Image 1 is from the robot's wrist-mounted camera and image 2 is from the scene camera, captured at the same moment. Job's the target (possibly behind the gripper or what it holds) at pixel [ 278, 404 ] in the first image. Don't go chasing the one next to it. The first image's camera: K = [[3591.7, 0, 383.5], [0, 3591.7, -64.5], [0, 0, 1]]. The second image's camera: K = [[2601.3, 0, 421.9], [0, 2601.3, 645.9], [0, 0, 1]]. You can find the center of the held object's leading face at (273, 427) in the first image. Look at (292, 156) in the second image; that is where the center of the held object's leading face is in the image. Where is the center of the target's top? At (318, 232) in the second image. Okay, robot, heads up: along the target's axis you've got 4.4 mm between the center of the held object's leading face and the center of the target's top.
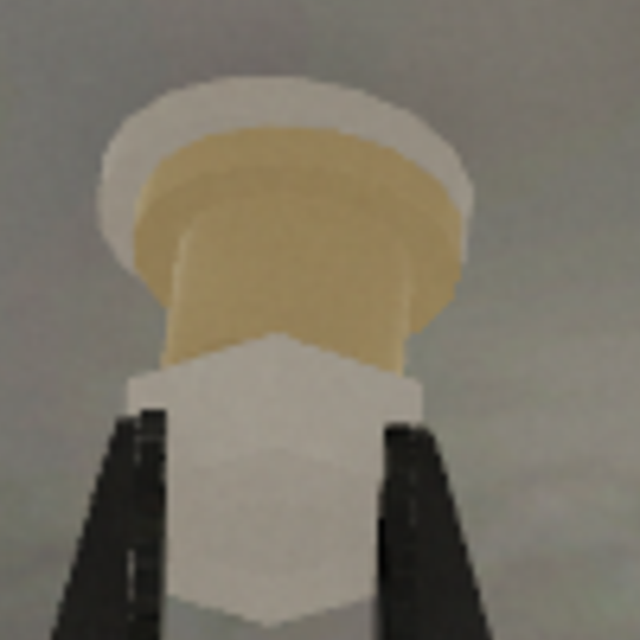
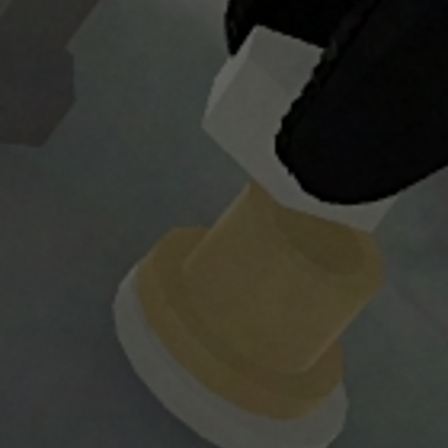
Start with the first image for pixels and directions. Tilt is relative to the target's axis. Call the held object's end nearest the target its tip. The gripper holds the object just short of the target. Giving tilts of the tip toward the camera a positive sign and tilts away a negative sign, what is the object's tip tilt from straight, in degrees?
-2°

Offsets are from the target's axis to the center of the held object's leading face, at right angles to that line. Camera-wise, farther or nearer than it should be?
Nearer

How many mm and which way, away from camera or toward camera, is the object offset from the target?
5 mm toward the camera.

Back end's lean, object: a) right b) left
a

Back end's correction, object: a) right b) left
b

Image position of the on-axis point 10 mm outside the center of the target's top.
(254, 621)

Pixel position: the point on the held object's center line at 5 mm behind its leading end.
(272, 539)

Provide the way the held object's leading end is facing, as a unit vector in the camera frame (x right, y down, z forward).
[-0.01, -0.76, 0.65]

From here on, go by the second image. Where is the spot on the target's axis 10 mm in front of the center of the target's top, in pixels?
(419, 113)

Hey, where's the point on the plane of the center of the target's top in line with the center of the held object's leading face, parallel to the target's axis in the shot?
(248, 208)

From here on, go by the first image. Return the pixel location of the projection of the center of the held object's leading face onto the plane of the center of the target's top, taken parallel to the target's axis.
(284, 334)
